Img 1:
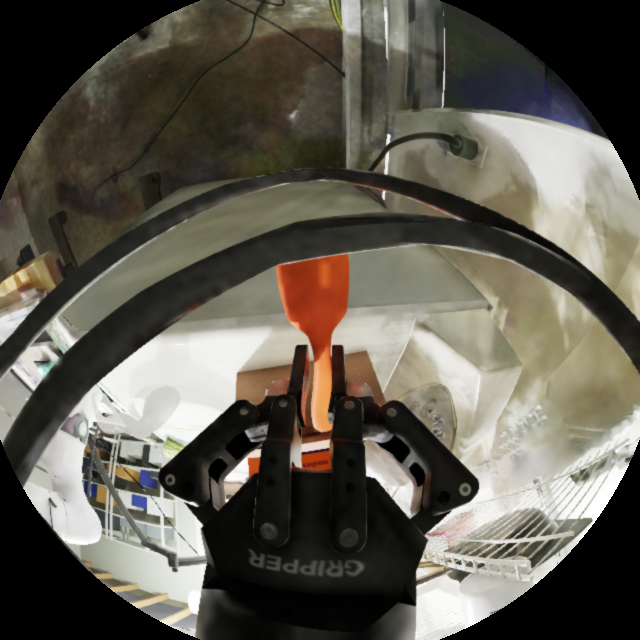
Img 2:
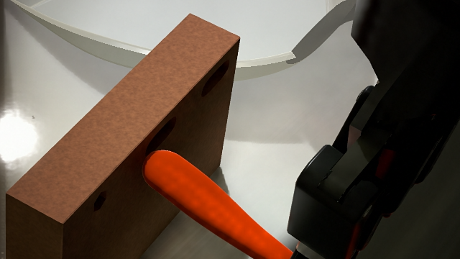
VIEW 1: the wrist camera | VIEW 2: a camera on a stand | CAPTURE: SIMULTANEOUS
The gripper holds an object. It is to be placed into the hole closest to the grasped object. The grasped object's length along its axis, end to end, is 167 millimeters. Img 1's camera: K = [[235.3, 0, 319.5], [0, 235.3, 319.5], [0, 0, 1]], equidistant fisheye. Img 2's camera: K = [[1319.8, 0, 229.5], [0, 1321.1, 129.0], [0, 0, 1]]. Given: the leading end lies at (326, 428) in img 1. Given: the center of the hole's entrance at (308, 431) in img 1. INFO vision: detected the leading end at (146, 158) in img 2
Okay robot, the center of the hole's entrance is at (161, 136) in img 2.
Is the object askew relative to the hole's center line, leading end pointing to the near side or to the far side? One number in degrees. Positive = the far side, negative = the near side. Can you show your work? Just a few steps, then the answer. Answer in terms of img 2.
If it were straight, the object would be seen about 71° from end-on
It's seen about 77° from end-on
Its tail end leans 77 - 71 = 6° to the far side, so its leading end points to the near side
=> -6
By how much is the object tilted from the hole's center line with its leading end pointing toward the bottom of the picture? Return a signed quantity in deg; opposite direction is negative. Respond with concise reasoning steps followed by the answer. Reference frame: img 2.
Leading end at (146, 158)
50 mm back along its center line: (236, 221)
If it were straight, that would be at (241, 207)
The difference has a component of 15.2 px toward the bottom of the picture
At about 2.26 px/mm, that's 15.2 / 2.26 = 6.7 mm
Its tail end leans asin(6.7 / 50) = 8° that way, so its leading end points toward the top of the picture
=> -8
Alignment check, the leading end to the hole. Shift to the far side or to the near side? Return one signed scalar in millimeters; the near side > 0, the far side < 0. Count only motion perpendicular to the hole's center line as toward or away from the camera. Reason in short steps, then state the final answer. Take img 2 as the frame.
Img 2: leading end at (146, 158), hole at (161, 136)
Img 1: leading end at (326, 428), hole at (308, 431)
Let g be the gap along the axis, d the offset away from img 2's camera, and s the offset downward in img 2
s ≈ 11.9 mm
In img 2 it looks -1.3 mm out along the axis: 0.94 g + 0.33 d = -1.3
In img 1 it looks -2.5 mm out along the axis: 0.33 g + 0.81 d + 0.49 s = -2.5
Solving: g = 2.6 mm, d = -11.3 mm
=> -11.3
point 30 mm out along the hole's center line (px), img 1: (304, 420)
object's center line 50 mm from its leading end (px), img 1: (323, 396)
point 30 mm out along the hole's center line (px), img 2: (216, 164)
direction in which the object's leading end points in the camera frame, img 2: [-0.81, -0.56, 0.19]
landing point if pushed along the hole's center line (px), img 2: (141, 155)
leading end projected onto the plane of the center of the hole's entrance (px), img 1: (326, 429)
